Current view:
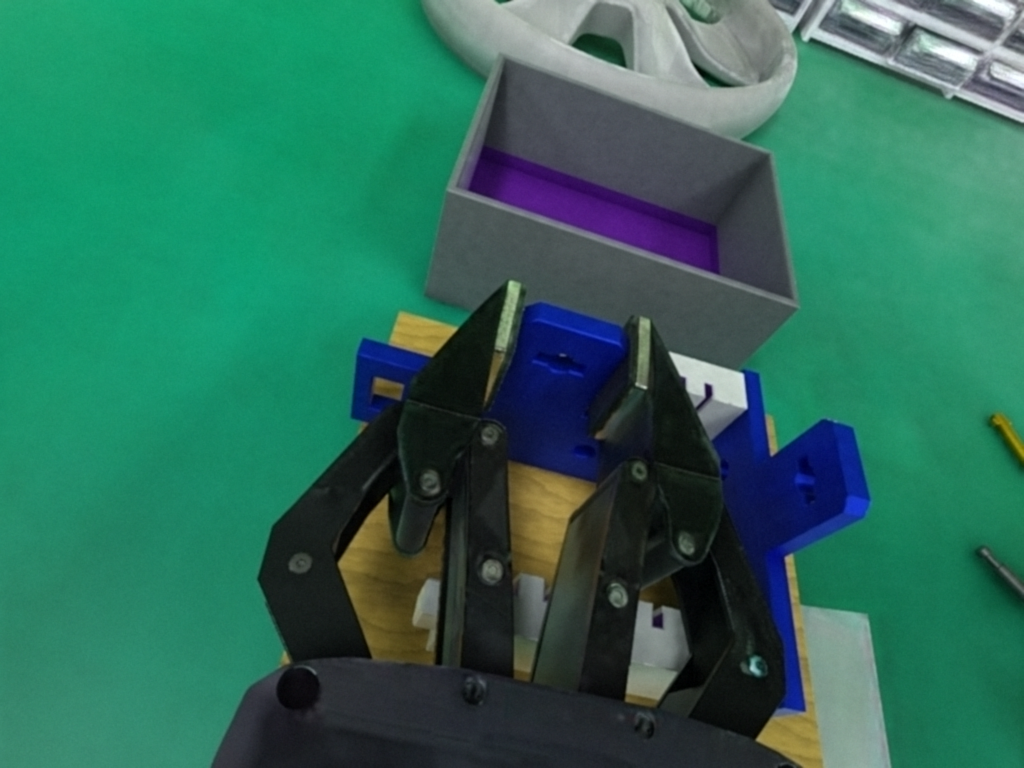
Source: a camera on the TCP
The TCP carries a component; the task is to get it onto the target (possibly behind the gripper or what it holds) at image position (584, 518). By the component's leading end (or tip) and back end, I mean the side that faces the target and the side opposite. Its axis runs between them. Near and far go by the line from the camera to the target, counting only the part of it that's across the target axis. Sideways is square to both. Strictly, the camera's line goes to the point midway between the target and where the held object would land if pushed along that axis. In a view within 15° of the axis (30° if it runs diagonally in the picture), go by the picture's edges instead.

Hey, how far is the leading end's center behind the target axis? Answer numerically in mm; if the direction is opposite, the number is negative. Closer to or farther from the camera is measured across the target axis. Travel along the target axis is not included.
+0.4
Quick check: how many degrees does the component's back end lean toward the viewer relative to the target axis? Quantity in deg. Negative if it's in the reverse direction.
0
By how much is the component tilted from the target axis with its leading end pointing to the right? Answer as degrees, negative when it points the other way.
0
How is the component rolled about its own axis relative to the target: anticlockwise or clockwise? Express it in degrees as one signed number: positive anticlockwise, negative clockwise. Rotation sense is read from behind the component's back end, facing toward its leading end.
0
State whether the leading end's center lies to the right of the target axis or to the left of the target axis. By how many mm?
Left, 32.0 mm
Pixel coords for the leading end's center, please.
(506, 451)
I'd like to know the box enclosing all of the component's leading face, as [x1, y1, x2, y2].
[349, 402, 650, 498]
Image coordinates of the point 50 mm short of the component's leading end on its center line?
(557, 362)
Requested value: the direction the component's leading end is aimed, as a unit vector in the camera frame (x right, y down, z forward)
[-0.27, 0.55, 0.79]
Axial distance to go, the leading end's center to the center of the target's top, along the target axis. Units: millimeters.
2.8 mm
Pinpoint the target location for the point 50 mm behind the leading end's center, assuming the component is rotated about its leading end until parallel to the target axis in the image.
(557, 362)
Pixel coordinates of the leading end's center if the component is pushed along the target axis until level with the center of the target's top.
(504, 455)
